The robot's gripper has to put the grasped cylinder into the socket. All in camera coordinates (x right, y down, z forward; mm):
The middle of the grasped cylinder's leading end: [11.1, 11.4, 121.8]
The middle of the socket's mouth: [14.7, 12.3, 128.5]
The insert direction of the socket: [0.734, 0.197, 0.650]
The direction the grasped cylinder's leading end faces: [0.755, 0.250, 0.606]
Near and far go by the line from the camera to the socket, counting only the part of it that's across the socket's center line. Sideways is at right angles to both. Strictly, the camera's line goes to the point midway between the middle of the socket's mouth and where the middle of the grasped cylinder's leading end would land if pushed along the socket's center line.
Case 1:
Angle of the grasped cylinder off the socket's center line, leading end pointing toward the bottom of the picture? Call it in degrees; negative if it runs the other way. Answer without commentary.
+2.9
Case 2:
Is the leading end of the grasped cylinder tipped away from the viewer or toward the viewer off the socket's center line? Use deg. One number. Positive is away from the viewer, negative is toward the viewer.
-2.9
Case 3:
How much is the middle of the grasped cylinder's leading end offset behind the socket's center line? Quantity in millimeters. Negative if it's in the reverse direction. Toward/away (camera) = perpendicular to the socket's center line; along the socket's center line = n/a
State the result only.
-2.7
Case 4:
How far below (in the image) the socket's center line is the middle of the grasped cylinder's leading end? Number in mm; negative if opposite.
+0.3
